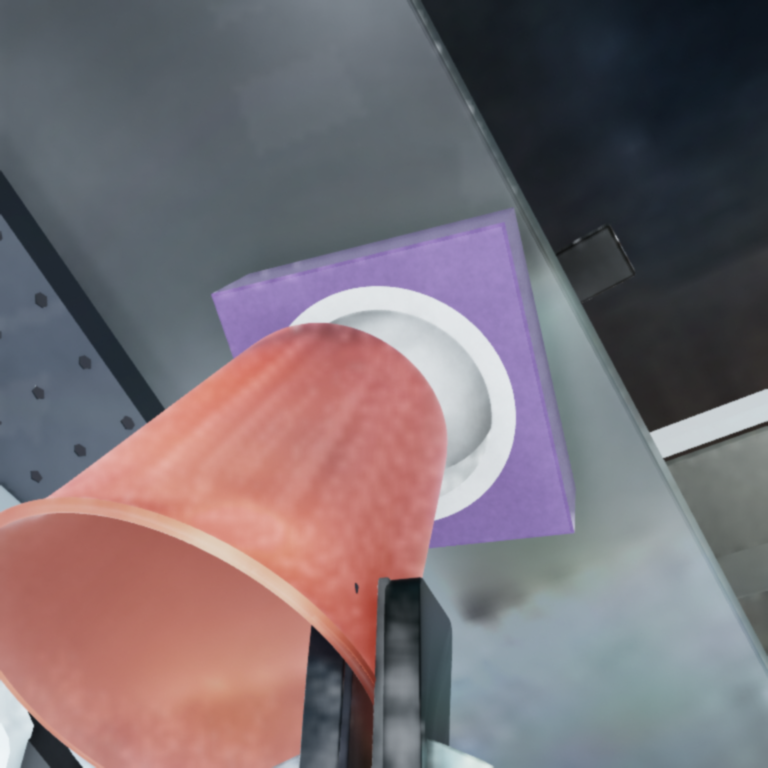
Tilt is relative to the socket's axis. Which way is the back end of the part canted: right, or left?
It's canted left.
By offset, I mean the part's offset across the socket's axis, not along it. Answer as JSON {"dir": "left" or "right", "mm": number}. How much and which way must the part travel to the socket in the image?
{"dir": "right", "mm": 4.5}
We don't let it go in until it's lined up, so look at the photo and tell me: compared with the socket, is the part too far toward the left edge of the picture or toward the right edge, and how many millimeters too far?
Toward the left edge, 4.5 mm
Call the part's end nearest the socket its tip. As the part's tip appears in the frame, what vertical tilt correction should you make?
Tip tilted down
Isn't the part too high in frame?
Yes
